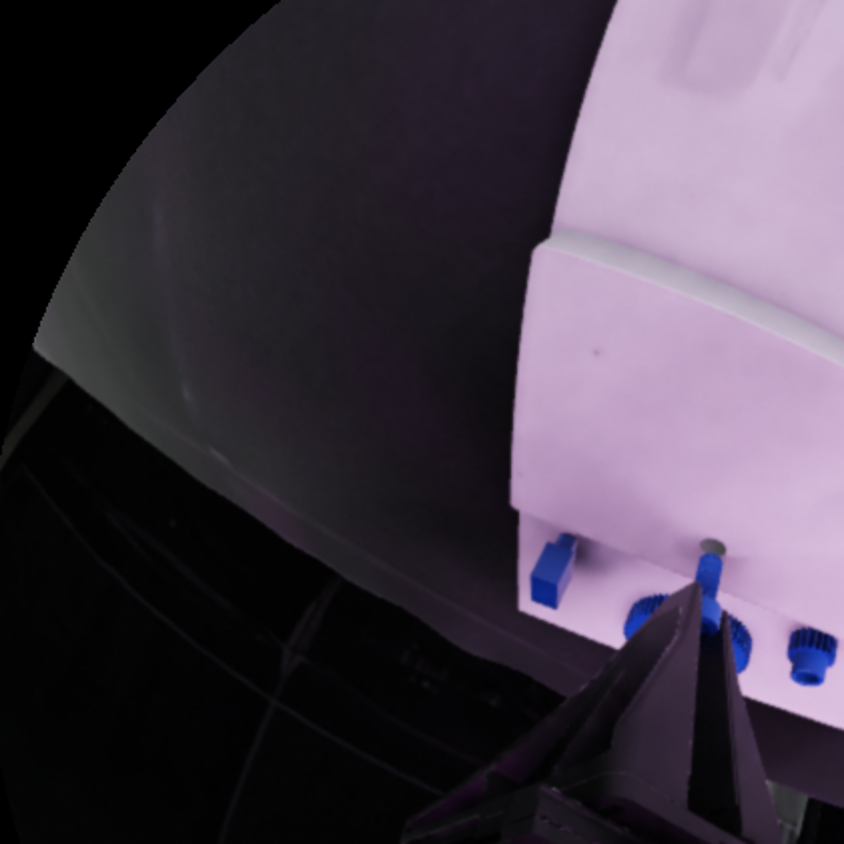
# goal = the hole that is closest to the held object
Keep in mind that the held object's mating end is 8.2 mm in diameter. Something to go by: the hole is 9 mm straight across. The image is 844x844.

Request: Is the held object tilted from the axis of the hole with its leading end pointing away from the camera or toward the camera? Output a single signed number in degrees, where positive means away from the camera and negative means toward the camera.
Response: +6
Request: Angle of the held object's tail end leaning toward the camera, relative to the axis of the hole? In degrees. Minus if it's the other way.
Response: +6
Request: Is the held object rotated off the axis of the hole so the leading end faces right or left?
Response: left
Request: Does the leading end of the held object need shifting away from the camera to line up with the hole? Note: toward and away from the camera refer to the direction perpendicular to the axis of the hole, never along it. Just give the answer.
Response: no
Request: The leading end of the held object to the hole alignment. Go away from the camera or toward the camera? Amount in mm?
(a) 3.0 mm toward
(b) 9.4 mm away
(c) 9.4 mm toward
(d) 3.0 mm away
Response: a
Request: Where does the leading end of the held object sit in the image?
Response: (711, 561)
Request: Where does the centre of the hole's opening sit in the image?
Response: (712, 547)
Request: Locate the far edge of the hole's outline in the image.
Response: (710, 555)
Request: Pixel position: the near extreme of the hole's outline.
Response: (715, 539)
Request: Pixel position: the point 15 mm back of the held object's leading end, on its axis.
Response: (704, 595)
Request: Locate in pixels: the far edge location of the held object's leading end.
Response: (708, 569)
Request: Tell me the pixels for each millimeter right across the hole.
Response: 2.9
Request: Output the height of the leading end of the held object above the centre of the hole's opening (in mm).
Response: 3.4
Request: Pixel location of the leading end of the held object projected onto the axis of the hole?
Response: (710, 555)
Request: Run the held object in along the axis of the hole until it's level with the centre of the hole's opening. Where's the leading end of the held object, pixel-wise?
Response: (713, 553)
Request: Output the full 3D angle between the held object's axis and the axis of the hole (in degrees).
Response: 8
